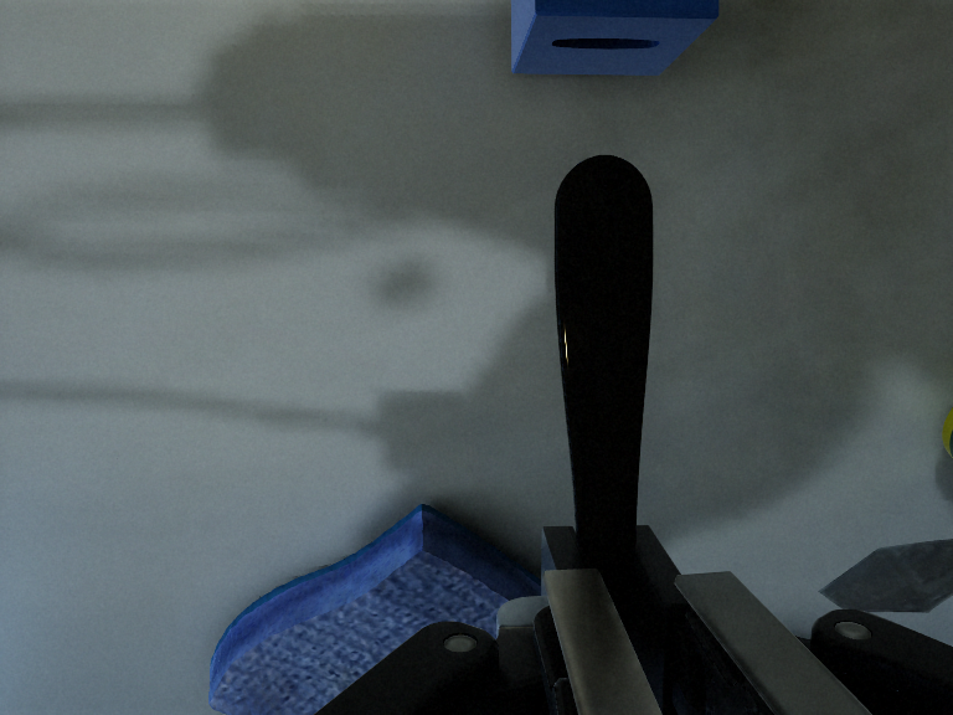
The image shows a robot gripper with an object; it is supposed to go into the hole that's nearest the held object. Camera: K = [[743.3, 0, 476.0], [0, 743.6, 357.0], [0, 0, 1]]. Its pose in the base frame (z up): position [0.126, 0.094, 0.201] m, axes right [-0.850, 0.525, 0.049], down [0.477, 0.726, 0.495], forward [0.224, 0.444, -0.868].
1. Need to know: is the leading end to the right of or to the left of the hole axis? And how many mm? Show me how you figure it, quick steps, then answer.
Leading end at (604, 155), hole at (605, 43)
Gap along the axis ≈ 24.1 mm
Pushed straight in, it lands at (603, 27)
Its miss has a component of 1.7 px to the left
Scale that way ≈ 5.16 px/mm
Offset = 1.7 / 5.16 = 0.3 mm
=> Left, 0.3 mm

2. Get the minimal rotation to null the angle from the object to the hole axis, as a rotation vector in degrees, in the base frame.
[4, -2, 0]

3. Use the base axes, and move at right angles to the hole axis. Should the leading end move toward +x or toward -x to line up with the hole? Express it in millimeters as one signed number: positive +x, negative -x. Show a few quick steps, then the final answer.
Move to the right ≈ 0.3 mm, along [-0.88, 0.44, 0.20]
Move away from the viewer ≈ 8.8 mm, along [0.05, 0.48, -0.88]
x: 0.3 × -0.88 + 8.8 × 0.05 = 0.2 mm
=> 0.2

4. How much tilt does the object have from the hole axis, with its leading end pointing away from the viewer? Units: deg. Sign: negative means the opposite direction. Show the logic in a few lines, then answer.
If it were straight, the object would be seen about 79° from end-on
It's seen about 83° from end-on
Its tail end leans 83 - 79 = 4° away from the viewer, so its leading end points toward the viewer
=> -4

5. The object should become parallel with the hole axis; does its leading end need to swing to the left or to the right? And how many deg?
Left, 1°

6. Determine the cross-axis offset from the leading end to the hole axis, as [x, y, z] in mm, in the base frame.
[0.1, 4.4, -7.6]

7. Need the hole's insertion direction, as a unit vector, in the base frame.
[-0.48, -0.76, -0.44]

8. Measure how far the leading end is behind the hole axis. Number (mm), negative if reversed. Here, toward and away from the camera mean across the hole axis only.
-8.8

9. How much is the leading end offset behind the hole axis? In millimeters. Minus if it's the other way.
-8.8

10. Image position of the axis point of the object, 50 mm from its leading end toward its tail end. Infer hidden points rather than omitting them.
(601, 408)

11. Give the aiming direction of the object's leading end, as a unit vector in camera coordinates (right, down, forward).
[-0.01, -0.99, -0.14]

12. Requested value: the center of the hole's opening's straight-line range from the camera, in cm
16.6 cm

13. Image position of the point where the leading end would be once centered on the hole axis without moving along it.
(605, 164)
